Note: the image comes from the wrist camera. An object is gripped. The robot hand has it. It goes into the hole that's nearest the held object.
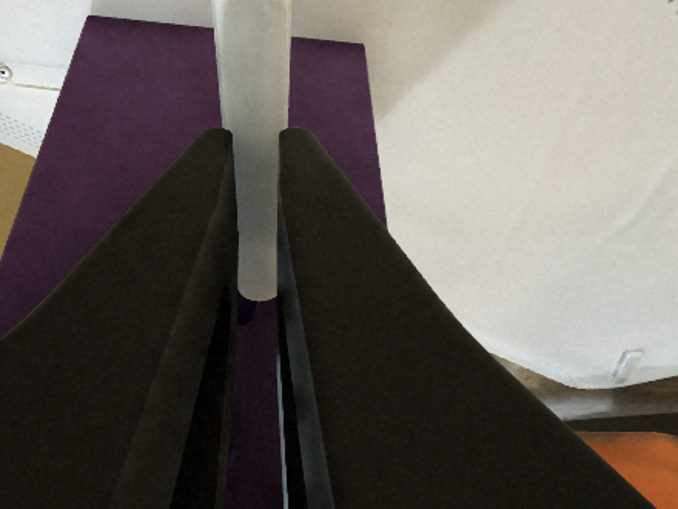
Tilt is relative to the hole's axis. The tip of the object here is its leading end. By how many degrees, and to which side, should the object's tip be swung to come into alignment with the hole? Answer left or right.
8 degrees, left

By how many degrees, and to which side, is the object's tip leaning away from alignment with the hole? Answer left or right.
8 degrees, right

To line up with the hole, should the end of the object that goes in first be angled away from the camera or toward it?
away

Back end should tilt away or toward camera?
toward

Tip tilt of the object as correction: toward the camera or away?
As correction, the tip should be tilted 4° away from the camera.

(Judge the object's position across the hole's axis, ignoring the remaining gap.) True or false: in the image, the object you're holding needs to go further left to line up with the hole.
True

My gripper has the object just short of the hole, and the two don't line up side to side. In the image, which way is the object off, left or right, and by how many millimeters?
Right, 4 mm

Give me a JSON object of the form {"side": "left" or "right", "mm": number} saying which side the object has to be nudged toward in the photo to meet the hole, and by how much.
{"side": "left", "mm": 4}
